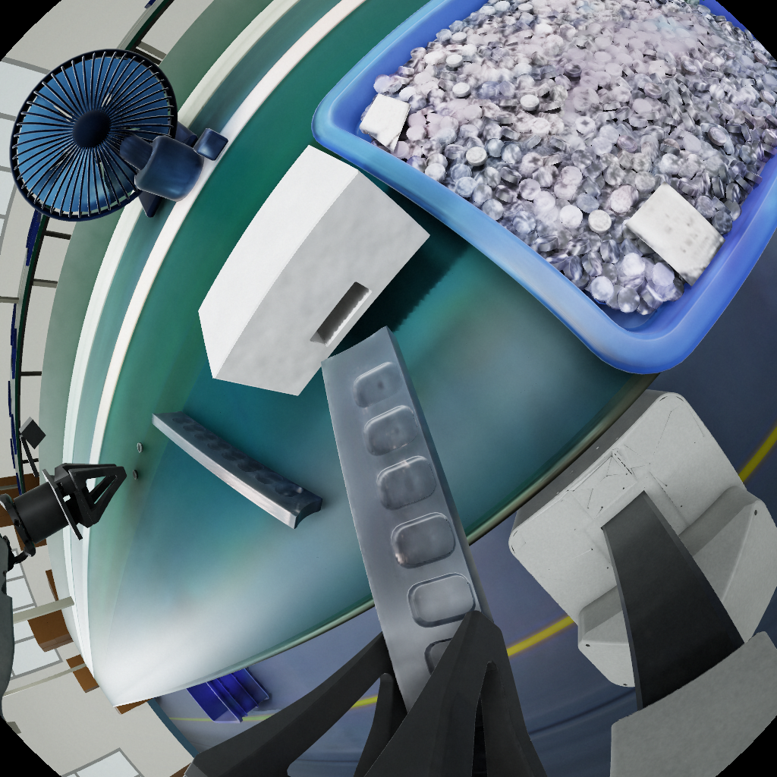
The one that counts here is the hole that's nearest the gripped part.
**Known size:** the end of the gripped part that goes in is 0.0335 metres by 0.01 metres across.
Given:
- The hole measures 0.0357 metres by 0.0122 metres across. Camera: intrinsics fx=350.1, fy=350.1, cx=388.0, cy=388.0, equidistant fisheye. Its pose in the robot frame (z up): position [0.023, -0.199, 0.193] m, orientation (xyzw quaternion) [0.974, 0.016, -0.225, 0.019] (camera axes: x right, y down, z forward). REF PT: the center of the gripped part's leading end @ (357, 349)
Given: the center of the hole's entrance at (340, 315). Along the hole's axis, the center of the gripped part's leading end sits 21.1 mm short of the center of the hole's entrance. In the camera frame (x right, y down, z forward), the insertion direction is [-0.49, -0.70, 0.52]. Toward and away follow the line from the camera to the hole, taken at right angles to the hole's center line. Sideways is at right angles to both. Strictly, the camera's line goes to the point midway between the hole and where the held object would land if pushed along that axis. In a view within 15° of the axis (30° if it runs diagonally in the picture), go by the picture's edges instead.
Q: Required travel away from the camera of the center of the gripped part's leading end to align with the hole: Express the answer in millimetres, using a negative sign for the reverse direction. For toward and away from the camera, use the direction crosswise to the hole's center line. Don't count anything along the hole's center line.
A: -1.8
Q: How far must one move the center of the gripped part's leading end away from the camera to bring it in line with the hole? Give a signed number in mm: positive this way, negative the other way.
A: -1.8
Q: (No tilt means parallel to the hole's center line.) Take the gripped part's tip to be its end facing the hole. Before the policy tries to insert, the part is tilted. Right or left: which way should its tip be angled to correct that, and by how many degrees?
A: Left, 15 degrees
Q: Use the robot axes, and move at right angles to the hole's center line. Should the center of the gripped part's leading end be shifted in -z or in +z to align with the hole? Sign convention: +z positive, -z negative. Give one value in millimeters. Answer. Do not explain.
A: 0.8
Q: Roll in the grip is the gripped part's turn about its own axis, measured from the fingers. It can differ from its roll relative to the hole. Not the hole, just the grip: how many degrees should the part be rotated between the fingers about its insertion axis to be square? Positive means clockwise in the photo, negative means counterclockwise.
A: -16°
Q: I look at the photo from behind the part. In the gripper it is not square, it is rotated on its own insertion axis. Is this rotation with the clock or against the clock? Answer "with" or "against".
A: with
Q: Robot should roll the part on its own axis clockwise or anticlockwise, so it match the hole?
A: anticlockwise
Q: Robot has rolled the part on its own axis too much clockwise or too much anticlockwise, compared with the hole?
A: clockwise
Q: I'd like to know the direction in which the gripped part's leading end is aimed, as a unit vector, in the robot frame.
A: [-0.49, 0.78, -0.38]
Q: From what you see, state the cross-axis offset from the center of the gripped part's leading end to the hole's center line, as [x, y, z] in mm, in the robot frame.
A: [1.8, 2.2, 0.8]
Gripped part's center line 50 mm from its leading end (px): (386, 454)
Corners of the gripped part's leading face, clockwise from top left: (319, 361), (386, 324), (396, 336), (332, 371)
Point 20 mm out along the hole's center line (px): (359, 342)
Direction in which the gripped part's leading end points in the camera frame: [-0.25, -0.81, 0.53]
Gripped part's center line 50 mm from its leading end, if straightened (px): (420, 438)
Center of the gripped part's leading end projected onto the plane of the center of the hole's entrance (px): (338, 320)
